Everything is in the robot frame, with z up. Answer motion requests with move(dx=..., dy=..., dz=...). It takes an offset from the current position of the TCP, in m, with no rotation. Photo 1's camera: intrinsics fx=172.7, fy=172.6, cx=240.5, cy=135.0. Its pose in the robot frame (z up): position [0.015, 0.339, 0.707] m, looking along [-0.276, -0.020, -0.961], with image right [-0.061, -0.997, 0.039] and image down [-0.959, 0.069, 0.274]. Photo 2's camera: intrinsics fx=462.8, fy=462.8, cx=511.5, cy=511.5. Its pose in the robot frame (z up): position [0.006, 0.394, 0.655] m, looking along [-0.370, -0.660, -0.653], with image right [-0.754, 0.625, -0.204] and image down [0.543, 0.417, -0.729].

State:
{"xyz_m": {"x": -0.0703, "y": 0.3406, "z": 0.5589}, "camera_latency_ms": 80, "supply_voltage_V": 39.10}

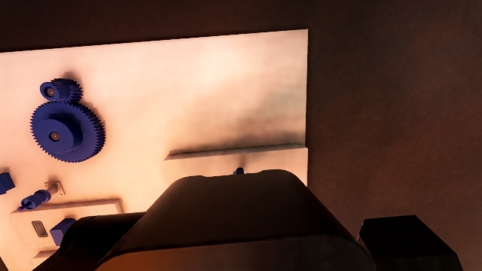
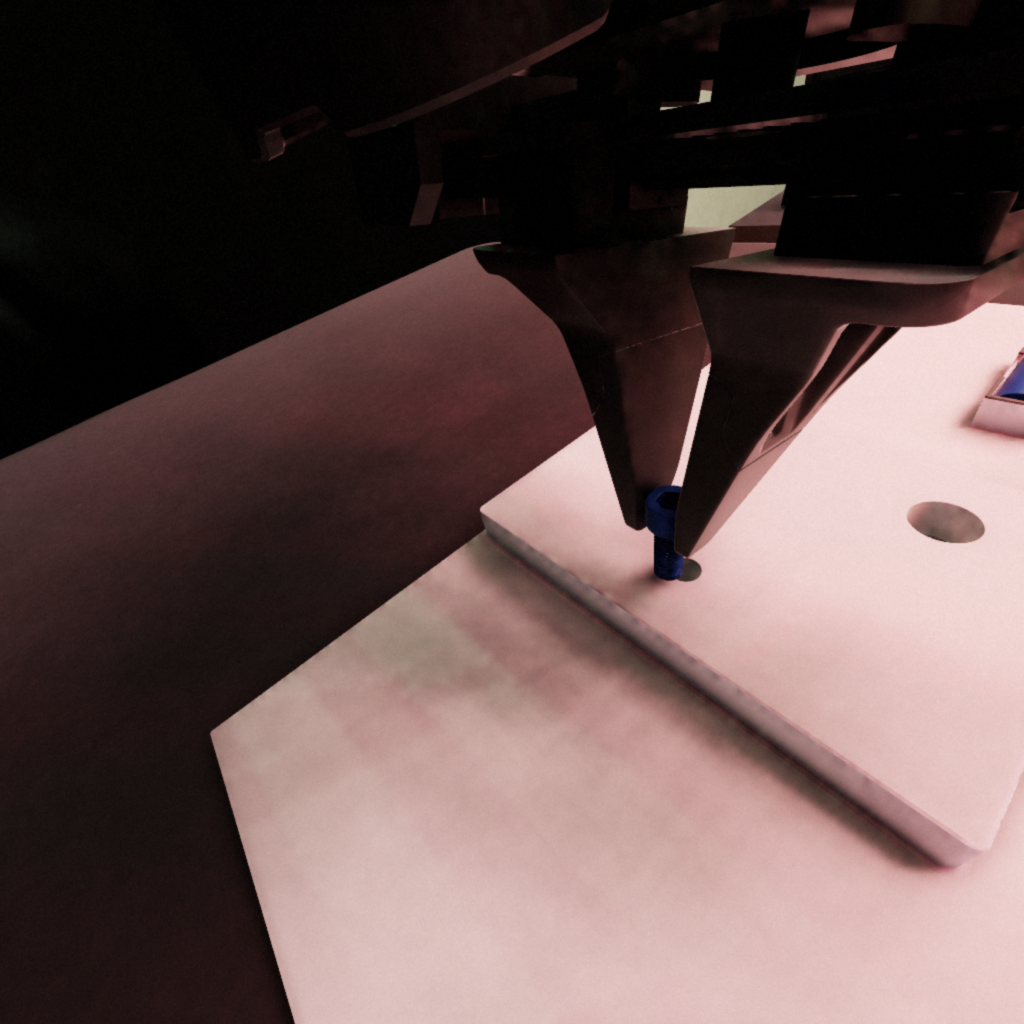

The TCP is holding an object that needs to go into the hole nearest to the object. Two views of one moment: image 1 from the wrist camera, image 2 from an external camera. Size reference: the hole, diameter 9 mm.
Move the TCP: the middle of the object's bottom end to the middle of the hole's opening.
move(dx=-0.0038, dy=0.0031, dz=-0.0001)
